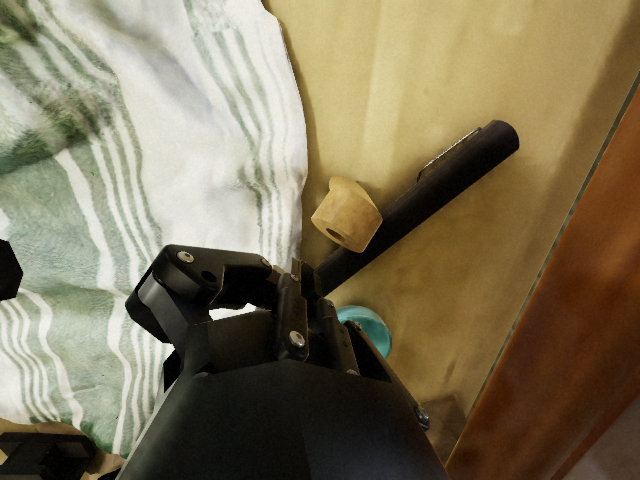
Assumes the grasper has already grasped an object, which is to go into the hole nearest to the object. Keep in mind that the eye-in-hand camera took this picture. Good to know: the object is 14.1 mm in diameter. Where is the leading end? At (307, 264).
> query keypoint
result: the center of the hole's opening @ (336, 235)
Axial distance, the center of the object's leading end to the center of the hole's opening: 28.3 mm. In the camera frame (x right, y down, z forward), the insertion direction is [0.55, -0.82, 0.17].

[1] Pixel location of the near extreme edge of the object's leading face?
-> (307, 262)

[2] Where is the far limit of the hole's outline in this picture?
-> (334, 237)

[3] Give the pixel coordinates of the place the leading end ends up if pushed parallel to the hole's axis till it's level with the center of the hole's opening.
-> (328, 231)

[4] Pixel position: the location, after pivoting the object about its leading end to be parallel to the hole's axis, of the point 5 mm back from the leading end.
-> (303, 270)

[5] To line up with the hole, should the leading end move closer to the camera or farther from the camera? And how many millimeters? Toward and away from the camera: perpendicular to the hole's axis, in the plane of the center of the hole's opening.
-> Unclear from this view: probably between 11.0 mm closer and 3.0 mm farther. I'd look again from closer, or from another side.

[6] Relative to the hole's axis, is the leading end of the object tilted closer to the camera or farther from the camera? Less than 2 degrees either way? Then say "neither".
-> Farther

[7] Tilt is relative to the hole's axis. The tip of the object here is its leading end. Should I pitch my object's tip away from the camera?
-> No.

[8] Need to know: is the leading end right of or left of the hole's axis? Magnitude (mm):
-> 6.0 mm left
